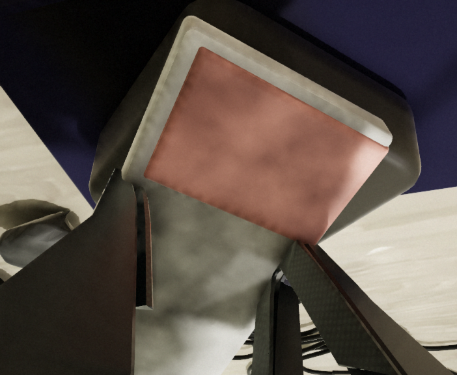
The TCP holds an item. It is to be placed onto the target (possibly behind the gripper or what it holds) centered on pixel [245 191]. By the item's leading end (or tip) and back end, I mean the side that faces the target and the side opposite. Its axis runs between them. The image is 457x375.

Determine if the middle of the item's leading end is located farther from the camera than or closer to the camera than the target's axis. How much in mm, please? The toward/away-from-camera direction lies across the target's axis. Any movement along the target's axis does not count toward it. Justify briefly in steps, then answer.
Leading end at (205,235), target at (245,191)
Gap along the axis ≈ 33.2 mm
Pushed straight on, it lands at (218,132)
Its miss has a component of 55.5 px closer to the camera
Scale that way ≈ 2.01 px/mm
Offset = 55.5 / 2.01 = 27.6 mm
=> Closer, 27.6 mm

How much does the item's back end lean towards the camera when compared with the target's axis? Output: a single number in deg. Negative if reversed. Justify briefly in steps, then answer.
If it were straight, the item would be seen about 60° from end-on
It's seen about 37° from end-on
Its back end leans 60 - 37 = 23° closer to the camera, so its leading end points farther from the camera
=> 23
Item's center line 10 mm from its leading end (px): (207,261)
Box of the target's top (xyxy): [80, 54, 435, 274]
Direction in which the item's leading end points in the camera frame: [-0.10, -0.54, 0.84]
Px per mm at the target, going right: 3.1
